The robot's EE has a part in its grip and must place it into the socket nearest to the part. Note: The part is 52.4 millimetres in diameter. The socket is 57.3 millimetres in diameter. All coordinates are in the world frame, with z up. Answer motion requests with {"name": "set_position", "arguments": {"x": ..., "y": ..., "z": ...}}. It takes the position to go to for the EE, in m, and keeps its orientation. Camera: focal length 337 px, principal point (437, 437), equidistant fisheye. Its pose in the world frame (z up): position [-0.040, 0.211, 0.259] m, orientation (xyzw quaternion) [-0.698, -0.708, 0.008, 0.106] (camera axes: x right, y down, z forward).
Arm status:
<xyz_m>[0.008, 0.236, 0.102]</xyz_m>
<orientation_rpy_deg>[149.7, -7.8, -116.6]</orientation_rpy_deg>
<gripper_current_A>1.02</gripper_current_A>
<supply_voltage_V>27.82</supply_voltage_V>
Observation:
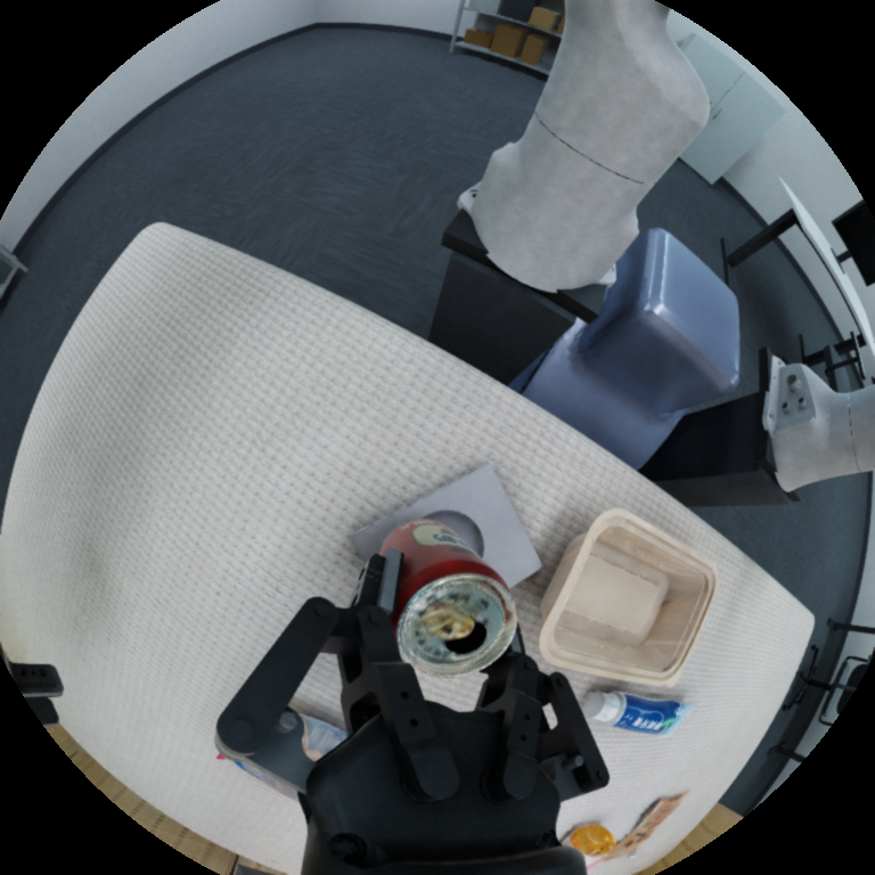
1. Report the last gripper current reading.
1.02 A

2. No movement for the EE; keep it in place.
{"name": "set_position", "arguments": {"x": 0.008, "y": 0.236, "z": 0.102}}
